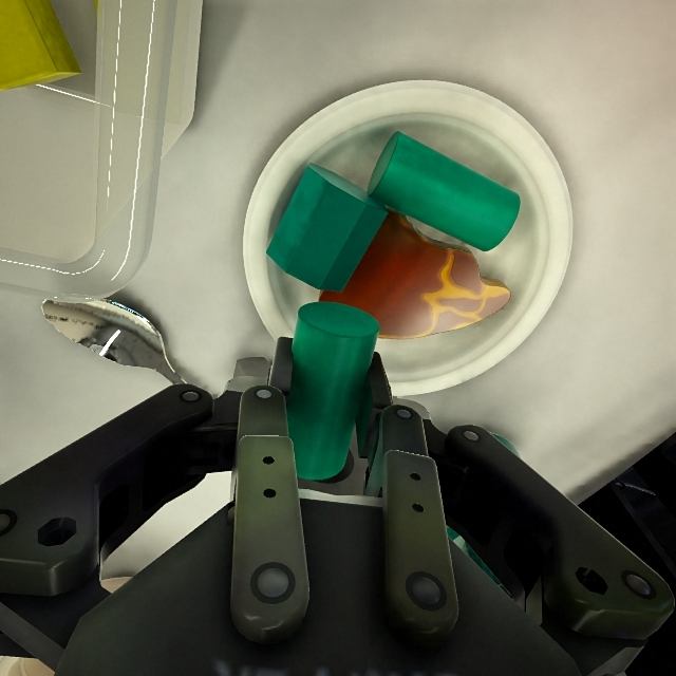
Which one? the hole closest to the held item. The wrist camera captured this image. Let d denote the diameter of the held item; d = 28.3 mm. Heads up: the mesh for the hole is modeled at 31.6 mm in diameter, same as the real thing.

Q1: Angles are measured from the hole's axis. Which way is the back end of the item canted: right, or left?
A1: It's canted left.
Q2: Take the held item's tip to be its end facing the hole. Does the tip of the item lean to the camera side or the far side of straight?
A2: It leans to the camera side, by 3°.
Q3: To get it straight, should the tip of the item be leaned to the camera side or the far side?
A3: Lean it 3° to the far side.
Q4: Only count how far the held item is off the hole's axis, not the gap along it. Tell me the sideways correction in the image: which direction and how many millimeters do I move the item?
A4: Right, 4.2 mm
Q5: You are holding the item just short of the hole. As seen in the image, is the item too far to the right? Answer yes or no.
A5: No
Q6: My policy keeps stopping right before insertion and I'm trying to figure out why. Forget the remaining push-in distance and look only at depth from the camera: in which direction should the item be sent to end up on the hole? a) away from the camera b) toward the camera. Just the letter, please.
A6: a
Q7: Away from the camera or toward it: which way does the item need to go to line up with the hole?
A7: away
